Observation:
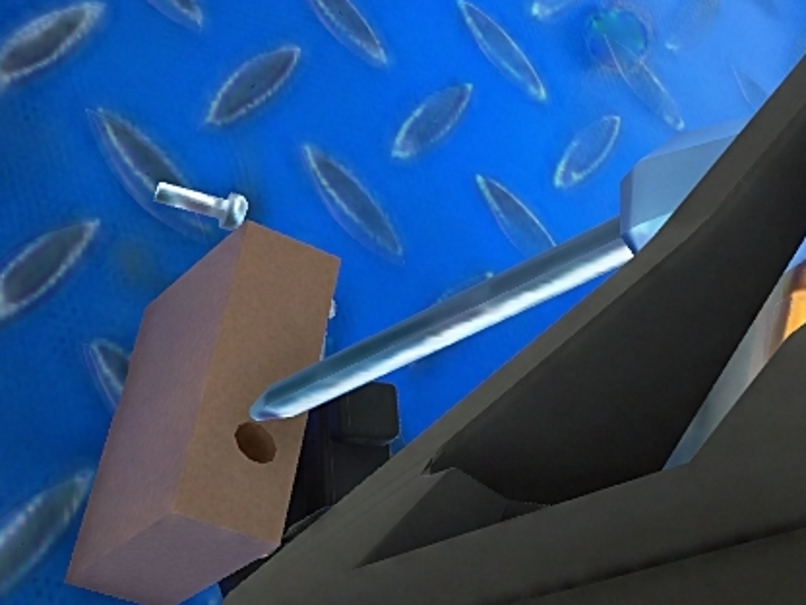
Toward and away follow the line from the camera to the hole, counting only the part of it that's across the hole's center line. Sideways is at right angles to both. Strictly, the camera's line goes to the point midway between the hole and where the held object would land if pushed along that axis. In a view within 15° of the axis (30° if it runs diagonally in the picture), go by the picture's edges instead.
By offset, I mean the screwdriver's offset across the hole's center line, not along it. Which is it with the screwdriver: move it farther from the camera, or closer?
Move it farther from the camera, 1.3 mm.
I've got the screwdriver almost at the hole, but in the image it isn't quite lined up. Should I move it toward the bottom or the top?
bottom
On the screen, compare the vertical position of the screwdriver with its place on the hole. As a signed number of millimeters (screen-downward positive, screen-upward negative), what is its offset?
-3.7 mm
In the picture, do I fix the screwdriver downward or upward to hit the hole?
Fix it downward in the picture.
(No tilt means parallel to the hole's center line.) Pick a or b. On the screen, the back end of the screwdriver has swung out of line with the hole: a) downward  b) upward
a
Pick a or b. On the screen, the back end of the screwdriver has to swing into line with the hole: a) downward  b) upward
b
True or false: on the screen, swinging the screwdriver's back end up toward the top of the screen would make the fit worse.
False
